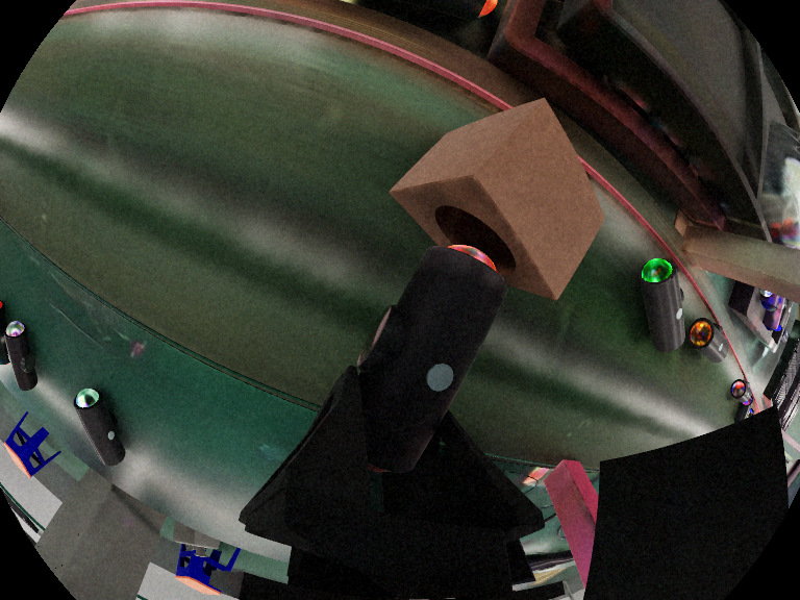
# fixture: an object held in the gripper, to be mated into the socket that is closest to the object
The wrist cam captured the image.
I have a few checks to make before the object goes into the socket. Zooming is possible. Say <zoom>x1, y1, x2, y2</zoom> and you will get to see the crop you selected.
<zoom>190, 130, 580, 520</zoom>
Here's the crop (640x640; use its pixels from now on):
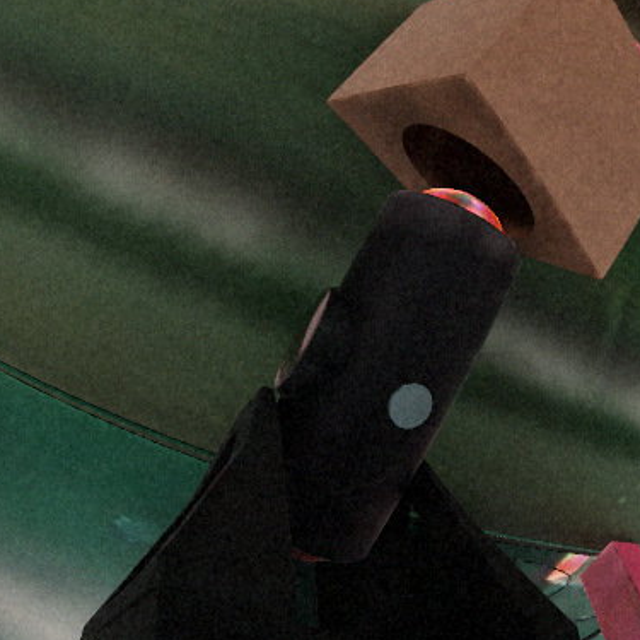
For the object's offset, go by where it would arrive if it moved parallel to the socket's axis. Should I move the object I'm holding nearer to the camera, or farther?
I should move it nearer.
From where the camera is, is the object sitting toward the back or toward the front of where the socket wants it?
back
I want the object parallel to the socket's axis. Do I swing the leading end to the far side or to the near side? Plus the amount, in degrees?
near side, 1°
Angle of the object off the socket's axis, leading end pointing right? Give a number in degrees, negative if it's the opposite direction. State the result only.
-12
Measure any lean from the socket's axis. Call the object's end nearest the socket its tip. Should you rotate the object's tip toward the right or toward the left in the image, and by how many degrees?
Toward the right, 12°
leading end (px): (469, 199)
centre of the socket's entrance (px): (466, 183)
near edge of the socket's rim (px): (486, 155)
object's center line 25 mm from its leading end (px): (433, 273)
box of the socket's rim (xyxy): [401, 123, 534, 237]
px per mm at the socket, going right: 3.4
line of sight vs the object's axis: 69°
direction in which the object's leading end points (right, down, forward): [0.47, -0.88, 0.10]
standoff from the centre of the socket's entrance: 2.2 mm
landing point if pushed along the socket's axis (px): (473, 194)
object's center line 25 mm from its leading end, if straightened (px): (418, 263)
